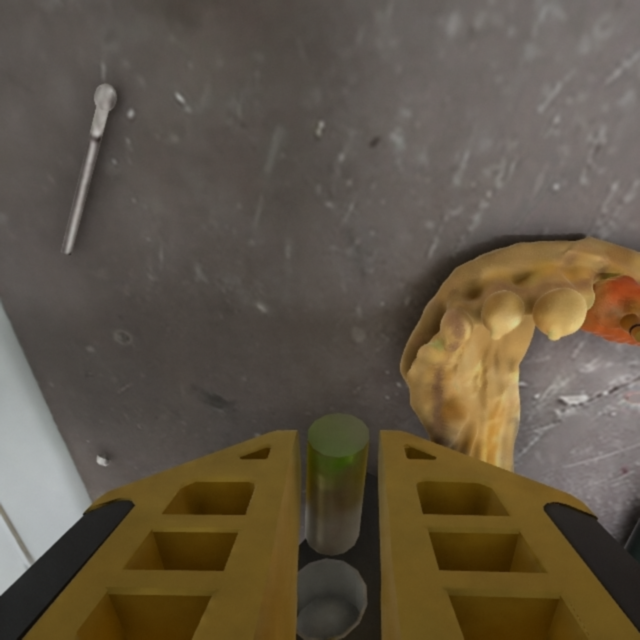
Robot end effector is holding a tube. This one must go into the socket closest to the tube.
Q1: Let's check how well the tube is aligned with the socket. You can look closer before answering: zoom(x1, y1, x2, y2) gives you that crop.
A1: zoom(190, 290, 540, 640)
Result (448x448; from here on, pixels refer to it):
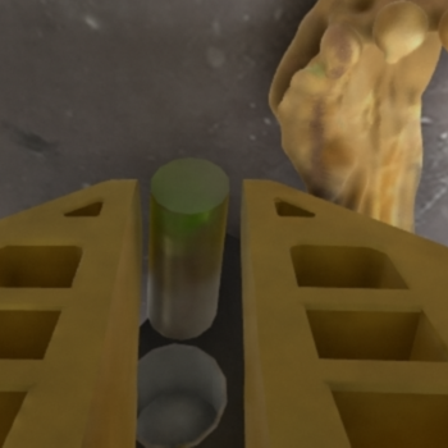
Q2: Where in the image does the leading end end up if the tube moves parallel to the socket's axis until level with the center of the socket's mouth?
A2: (184, 351)
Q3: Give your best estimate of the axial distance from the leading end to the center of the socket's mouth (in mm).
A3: 11.1
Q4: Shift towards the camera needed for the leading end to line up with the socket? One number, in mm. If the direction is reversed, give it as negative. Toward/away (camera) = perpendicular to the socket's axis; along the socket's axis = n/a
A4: +7.3
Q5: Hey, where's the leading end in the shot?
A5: (181, 307)
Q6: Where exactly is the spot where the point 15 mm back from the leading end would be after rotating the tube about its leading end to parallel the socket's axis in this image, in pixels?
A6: (177, 240)
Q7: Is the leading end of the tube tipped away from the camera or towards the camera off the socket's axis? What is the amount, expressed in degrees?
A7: 1.1° away
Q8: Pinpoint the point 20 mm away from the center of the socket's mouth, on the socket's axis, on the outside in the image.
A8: (166, 310)
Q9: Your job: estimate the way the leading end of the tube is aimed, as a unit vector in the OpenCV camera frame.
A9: [-0.03, 0.87, 0.49]
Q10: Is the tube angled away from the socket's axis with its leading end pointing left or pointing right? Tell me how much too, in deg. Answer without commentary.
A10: 4.7° left
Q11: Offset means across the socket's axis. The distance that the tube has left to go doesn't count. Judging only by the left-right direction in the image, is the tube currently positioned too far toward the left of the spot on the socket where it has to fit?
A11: No
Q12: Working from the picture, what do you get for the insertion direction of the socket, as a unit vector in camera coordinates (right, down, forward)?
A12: [0.06, 0.88, 0.47]
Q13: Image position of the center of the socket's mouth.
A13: (173, 393)
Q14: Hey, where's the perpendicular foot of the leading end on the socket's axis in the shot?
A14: (169, 349)
